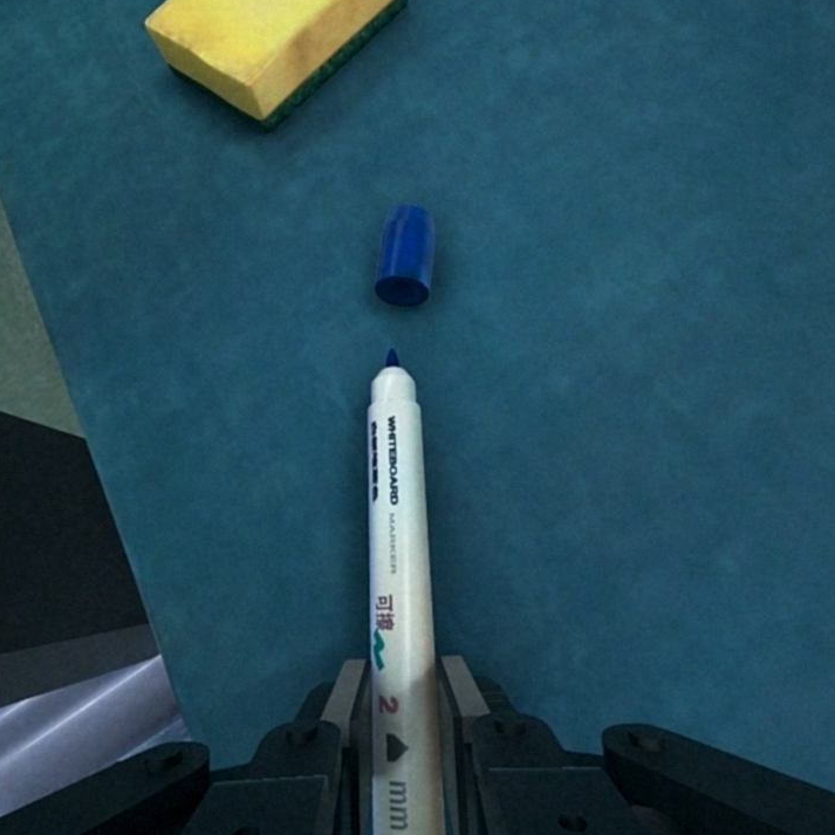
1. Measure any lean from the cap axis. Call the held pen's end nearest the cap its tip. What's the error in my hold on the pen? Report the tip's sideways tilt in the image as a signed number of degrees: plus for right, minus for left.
-8°
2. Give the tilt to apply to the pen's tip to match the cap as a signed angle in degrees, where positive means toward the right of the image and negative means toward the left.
+8°
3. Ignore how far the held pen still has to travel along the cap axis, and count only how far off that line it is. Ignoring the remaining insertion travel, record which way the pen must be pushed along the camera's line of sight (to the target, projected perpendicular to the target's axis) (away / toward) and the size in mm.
Away, 8.2 mm
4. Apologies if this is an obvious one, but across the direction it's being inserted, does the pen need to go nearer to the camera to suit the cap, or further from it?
further
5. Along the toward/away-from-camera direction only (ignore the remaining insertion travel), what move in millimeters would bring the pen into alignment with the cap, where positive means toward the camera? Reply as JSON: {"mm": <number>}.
{"mm": -8.2}
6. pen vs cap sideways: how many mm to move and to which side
0.9 mm, right
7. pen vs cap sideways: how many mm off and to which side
0.9 mm, left
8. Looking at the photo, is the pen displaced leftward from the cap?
Yes
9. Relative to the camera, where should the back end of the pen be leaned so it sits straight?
Away from the camera
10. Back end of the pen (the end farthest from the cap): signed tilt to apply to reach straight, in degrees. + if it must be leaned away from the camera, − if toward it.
8°
